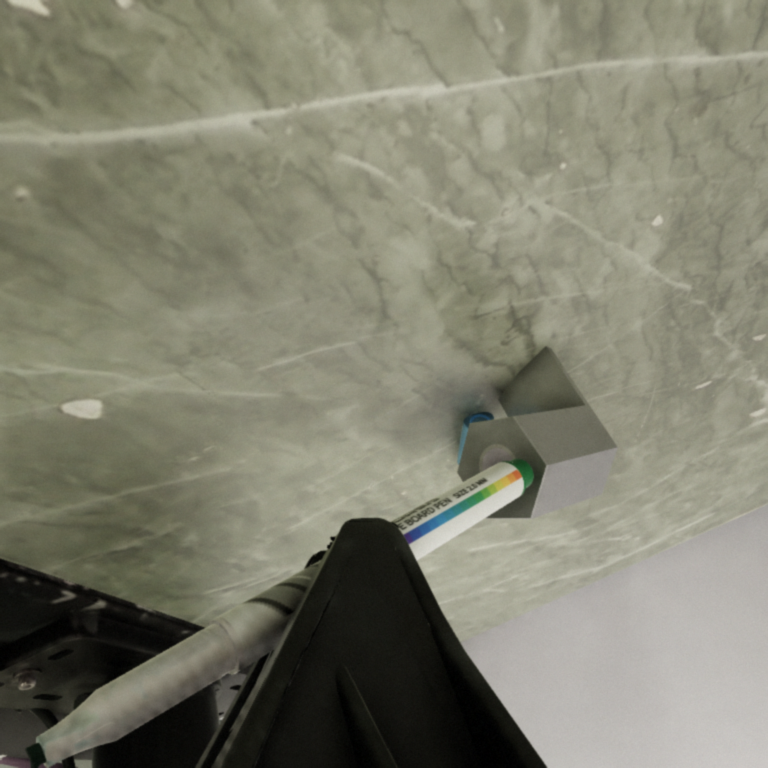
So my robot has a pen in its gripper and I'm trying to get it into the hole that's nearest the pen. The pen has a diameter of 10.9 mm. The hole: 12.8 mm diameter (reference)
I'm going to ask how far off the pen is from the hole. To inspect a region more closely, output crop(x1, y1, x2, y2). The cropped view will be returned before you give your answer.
crop(420, 390, 630, 600)
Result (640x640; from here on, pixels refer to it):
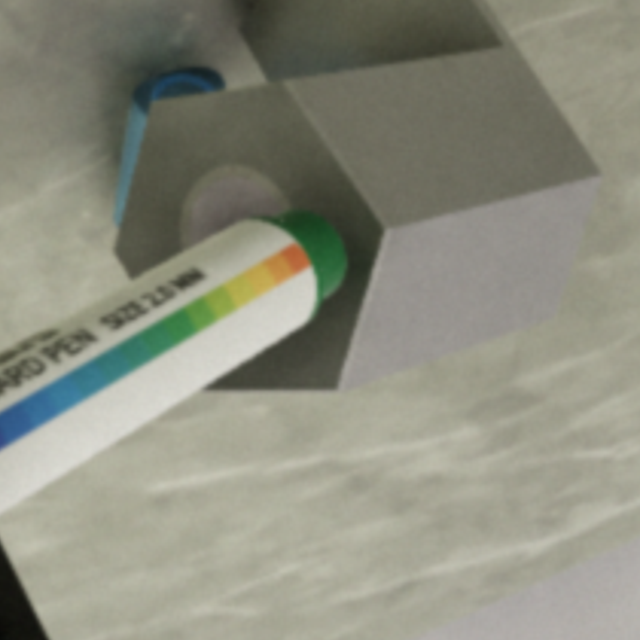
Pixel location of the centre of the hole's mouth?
(239, 241)
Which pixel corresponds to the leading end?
(307, 251)
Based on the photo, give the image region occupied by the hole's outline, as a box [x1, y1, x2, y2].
[189, 177, 292, 305]
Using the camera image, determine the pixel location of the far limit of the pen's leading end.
(270, 260)
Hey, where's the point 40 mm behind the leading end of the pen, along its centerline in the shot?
(46, 403)
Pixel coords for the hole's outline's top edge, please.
(222, 178)
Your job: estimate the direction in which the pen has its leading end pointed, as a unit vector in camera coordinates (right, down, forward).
[0.68, -0.20, 0.70]
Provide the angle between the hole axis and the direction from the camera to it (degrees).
39°
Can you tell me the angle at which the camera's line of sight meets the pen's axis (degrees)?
37°
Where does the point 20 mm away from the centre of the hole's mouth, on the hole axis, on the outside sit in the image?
(106, 273)
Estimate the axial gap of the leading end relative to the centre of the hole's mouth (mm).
2 mm
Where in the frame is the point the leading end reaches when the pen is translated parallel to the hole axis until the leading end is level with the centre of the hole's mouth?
(319, 248)
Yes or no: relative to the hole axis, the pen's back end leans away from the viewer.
No
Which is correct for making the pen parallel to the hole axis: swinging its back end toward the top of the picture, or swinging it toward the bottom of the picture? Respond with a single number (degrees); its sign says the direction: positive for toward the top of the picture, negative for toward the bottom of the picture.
9
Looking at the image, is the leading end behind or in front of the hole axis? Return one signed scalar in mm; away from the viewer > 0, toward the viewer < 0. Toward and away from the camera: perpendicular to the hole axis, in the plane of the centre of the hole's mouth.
-9
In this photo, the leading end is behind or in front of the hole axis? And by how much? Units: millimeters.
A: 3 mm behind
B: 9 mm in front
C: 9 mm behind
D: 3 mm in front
B
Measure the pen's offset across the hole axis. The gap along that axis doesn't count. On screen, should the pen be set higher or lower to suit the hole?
higher
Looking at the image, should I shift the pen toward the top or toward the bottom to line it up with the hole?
Shift it toward the top of the image.
